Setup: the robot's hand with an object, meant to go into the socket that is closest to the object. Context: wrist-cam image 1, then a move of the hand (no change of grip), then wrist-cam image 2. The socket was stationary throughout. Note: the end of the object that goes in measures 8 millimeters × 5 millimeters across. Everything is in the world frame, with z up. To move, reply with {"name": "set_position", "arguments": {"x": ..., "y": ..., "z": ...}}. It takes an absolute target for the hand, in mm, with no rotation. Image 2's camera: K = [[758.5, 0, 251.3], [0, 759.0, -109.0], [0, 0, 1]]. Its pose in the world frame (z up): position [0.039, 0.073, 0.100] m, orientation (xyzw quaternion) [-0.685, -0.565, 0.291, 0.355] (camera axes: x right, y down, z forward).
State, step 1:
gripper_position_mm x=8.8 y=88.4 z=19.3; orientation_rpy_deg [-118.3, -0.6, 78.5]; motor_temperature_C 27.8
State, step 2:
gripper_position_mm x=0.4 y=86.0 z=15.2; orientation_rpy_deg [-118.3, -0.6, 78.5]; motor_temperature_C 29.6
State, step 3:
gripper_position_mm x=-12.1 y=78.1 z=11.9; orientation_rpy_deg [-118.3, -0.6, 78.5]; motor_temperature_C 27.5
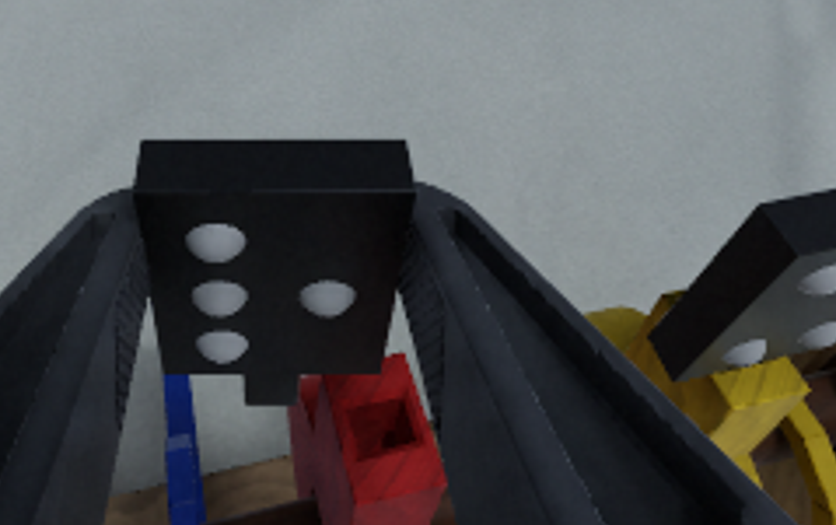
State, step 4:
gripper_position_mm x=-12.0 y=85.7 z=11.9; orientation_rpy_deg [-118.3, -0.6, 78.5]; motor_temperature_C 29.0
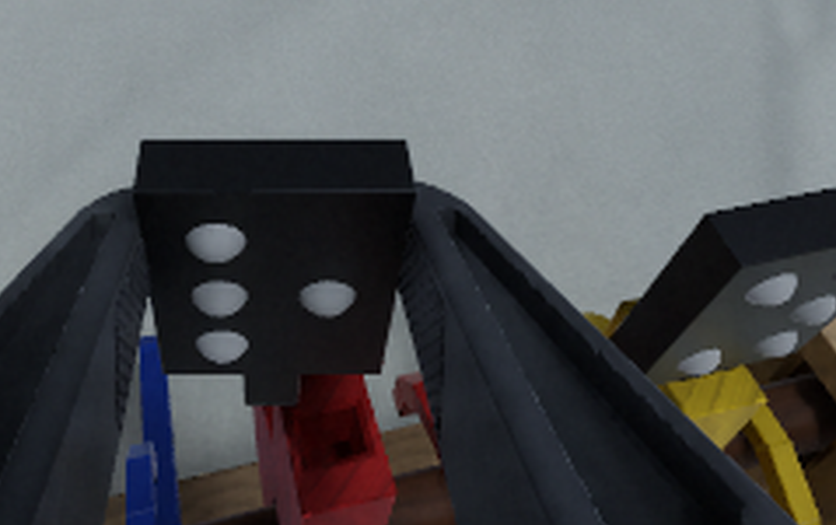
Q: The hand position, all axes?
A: x=-12.0 y=85.7 z=11.9
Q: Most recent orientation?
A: [-118.3, -0.6, 78.5]
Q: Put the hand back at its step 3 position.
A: {"name": "set_position", "arguments": {"x": -12.1, "y": 78.1, "z": 11.9}}
